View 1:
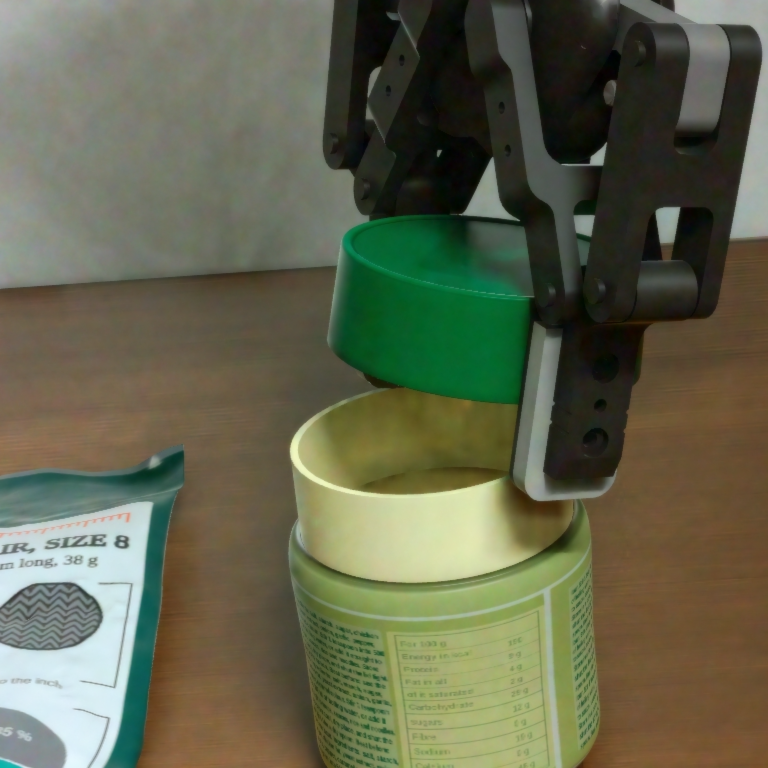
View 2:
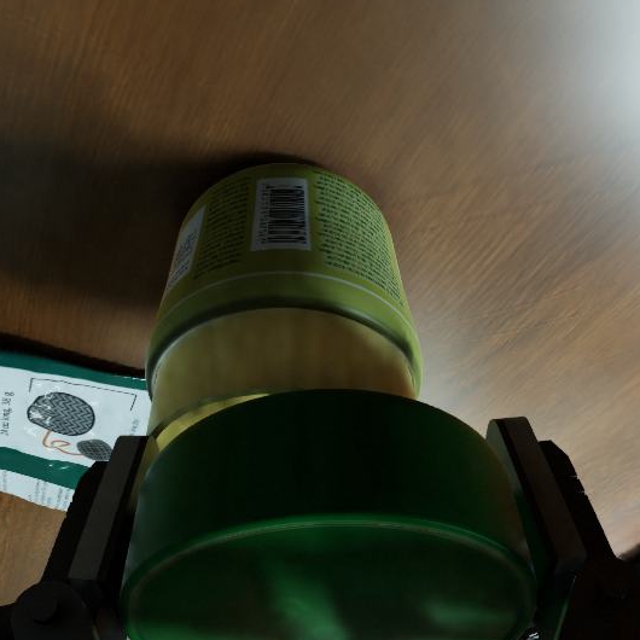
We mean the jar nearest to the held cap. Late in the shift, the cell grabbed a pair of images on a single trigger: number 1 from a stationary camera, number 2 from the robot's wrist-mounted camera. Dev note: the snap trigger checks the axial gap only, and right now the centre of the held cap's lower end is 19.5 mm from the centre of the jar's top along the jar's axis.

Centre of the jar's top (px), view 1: (428, 436)
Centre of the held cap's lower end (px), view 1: (483, 354)
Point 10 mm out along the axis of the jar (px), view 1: (423, 395)
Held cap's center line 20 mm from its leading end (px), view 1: (494, 266)
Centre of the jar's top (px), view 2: (283, 474)
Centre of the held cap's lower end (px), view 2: (325, 532)
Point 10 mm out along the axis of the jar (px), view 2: (283, 515)
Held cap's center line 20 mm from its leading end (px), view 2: (329, 628)
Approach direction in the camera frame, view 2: [-0.02, -0.70, 0.71]
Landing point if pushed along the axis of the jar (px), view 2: (321, 445)
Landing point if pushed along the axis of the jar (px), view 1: (491, 435)
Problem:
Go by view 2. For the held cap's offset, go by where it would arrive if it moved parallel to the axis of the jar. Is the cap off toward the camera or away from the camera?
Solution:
toward the camera
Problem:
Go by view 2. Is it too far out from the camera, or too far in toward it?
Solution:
Too far in toward the camera, 11.7 mm.
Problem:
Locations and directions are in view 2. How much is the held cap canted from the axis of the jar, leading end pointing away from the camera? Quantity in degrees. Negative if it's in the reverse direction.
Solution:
13
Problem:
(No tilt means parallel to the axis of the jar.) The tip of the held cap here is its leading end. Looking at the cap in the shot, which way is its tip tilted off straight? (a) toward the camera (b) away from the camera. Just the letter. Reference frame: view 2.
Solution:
b
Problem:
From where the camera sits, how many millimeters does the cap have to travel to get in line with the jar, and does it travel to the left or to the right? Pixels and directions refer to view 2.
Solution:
8.1 mm, to the left
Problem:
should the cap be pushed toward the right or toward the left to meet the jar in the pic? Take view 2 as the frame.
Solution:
toward the left
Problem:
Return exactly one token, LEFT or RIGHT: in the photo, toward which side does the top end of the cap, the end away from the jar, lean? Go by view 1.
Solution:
RIGHT
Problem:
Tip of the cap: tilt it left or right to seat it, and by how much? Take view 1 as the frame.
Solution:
Right by 12°
